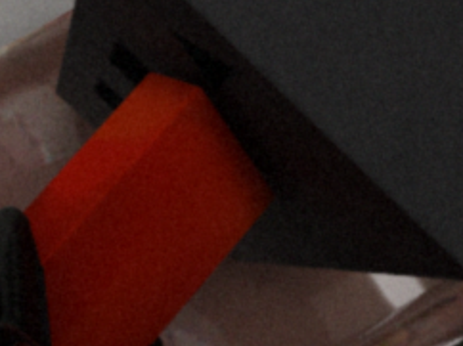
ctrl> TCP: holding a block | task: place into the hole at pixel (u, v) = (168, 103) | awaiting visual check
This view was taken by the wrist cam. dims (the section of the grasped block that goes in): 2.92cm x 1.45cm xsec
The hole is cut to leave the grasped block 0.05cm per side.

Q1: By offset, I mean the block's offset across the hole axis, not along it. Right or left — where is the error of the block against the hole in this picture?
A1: Right
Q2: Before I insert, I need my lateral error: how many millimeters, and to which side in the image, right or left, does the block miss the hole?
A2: 10.3 mm, right
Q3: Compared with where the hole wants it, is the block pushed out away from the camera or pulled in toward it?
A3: Pulled in
